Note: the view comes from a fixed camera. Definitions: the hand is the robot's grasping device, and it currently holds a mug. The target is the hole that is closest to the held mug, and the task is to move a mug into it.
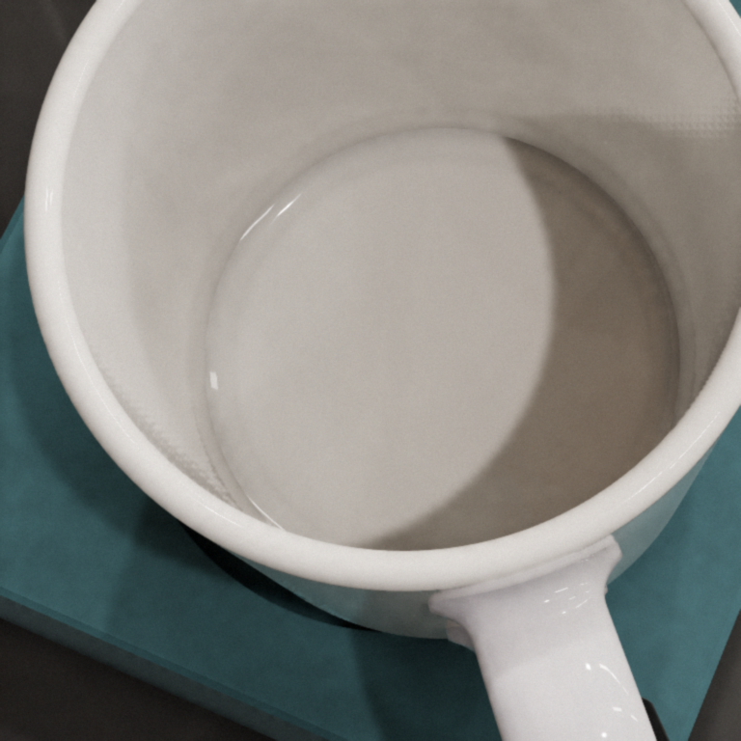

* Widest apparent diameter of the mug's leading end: 536 px
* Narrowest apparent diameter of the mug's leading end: 523 px
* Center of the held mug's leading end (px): [443, 370]
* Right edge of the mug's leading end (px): [713, 357]
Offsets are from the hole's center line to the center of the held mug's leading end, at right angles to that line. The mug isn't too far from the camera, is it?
No, it isn't.
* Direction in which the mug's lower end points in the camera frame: [0.08, 0.18, 0.98]
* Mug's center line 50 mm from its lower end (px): [427, 304]
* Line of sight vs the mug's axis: 10.5 degrees
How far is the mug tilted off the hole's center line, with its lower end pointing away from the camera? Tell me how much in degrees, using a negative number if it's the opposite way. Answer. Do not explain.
7.5
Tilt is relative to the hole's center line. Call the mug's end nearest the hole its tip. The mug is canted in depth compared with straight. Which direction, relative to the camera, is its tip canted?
Away from the camera
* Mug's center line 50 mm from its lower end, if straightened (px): [443, 258]
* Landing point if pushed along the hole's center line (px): [443, 393]
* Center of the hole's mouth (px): [396, 372]
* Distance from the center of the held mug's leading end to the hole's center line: 8.6 mm
